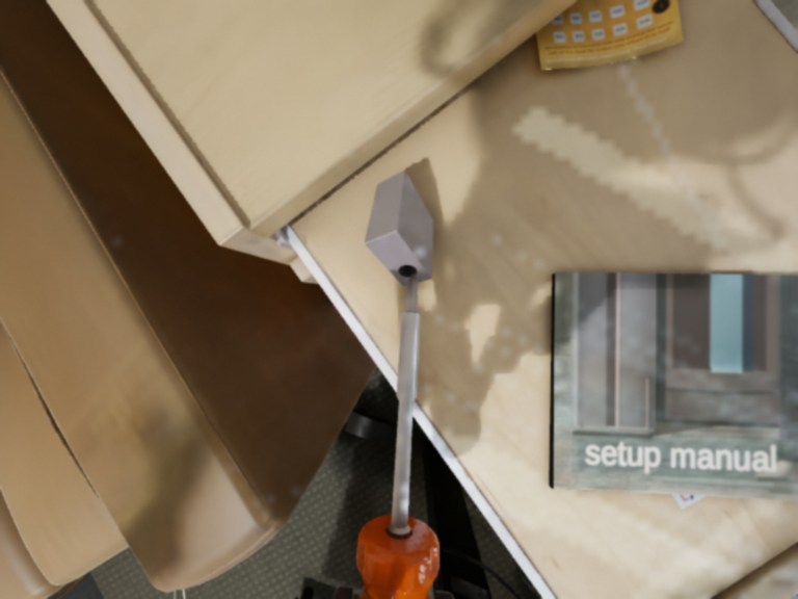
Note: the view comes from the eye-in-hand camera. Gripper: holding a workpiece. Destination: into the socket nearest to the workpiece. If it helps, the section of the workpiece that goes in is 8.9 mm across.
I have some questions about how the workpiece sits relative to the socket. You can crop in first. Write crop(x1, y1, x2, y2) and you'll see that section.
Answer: crop(360, 250, 470, 360)
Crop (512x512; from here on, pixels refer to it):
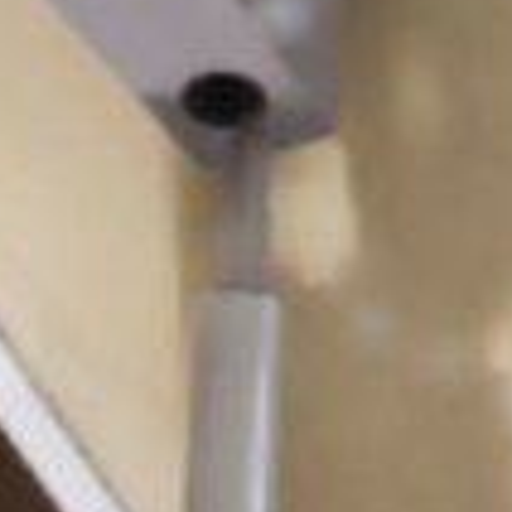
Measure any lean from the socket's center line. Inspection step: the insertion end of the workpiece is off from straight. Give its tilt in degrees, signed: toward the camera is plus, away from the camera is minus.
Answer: 12°
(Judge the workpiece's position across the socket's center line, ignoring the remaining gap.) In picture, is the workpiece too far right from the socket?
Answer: Yes
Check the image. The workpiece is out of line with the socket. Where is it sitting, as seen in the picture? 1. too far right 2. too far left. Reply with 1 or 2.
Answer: 1
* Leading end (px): (249, 115)
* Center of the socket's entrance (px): (224, 100)
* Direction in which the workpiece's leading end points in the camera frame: [0.07, -0.94, 0.34]
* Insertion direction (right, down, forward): [0.08, -0.84, 0.53]
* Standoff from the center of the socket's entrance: 1 mm
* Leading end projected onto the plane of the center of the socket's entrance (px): (250, 104)
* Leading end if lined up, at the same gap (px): (223, 111)
